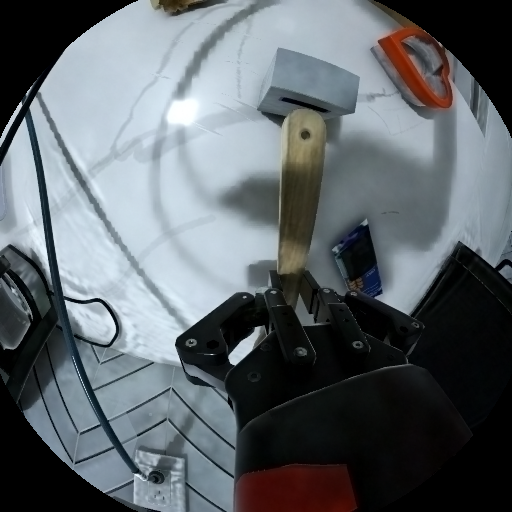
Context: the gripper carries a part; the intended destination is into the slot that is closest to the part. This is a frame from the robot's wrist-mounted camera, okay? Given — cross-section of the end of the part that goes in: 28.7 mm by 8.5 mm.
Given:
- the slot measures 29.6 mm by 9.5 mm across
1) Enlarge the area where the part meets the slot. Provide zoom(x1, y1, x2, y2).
zoom(210, 90, 390, 270)
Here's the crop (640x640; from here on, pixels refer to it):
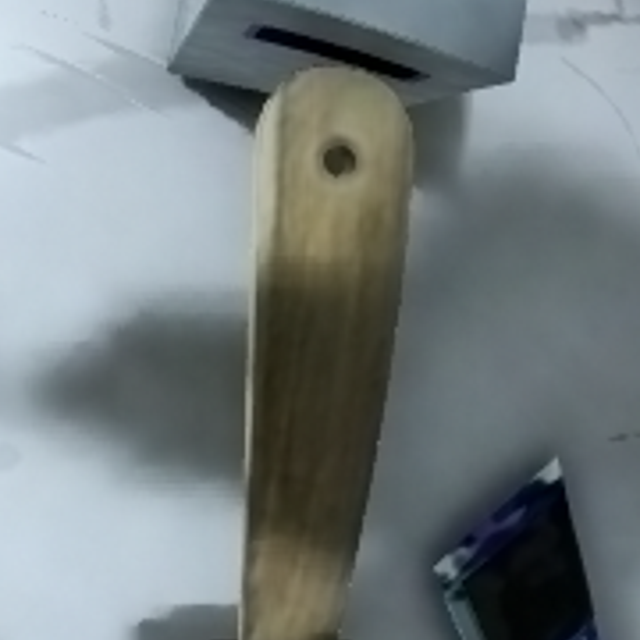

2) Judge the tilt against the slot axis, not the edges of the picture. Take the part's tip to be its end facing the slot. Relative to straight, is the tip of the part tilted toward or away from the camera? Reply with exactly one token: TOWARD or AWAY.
TOWARD

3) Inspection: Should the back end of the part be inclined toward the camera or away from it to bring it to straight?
The back end should be inclined 3° toward the camera.

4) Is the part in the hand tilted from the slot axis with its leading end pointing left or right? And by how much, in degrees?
left, 8 degrees

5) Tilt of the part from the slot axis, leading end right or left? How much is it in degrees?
left, 8 degrees

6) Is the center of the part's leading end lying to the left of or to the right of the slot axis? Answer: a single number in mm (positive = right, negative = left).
1

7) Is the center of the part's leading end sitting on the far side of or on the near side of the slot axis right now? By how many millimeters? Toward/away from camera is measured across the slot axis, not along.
Hard to tell from this view: probably between 2 mm to the near side and 8 mm to the far side. A closer look or another angle would help.

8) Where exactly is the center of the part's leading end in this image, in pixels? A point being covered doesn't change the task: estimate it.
[337, 69]

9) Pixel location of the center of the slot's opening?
[337, 53]

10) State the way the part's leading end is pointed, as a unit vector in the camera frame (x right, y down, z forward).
[0.02, -0.85, -0.52]

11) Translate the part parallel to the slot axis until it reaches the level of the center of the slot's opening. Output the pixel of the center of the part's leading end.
[340, 57]

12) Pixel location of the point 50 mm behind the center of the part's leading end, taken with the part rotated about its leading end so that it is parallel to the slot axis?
[288, 320]
